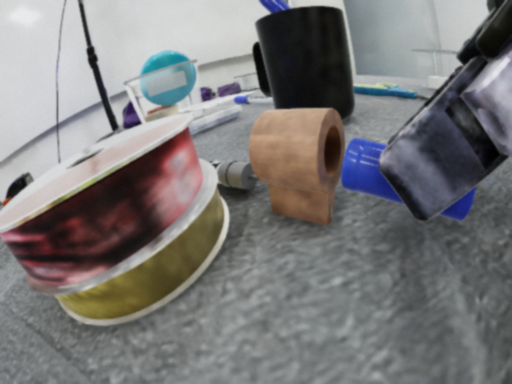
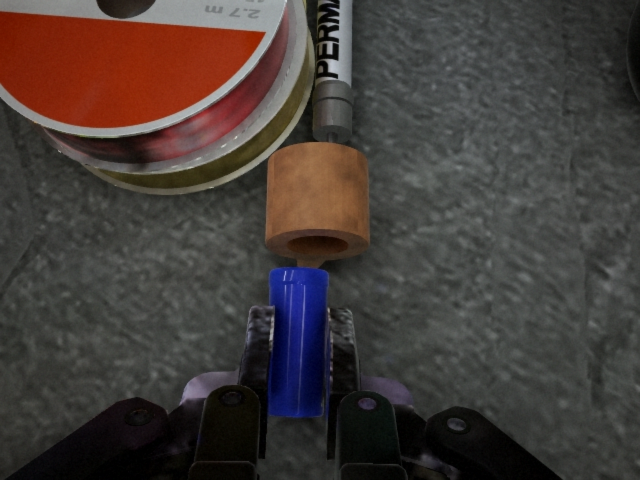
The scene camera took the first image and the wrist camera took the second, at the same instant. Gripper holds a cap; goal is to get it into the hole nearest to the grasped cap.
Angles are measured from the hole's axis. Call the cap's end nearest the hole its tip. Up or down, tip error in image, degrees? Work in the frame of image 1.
Up 7°
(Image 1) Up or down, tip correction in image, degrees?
Down 7°
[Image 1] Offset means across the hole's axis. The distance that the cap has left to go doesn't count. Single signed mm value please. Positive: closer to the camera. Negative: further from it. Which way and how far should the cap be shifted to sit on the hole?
-4
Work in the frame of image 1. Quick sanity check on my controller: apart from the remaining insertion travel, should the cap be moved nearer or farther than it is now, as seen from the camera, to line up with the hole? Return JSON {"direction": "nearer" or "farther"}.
{"direction": "farther"}
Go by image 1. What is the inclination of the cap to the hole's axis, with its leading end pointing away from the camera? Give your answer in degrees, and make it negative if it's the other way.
-1
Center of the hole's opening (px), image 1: [333, 150]
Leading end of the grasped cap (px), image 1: [348, 162]
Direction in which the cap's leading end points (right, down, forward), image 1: [-0.79, -0.26, 0.55]
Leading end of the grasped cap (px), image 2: [299, 271]
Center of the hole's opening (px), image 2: [317, 245]
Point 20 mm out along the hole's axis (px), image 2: [317, 313]
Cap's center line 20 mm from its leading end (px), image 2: [297, 341]
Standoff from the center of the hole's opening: 0.007 m
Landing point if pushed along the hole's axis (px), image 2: [299, 247]
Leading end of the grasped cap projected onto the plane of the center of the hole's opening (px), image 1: [328, 160]
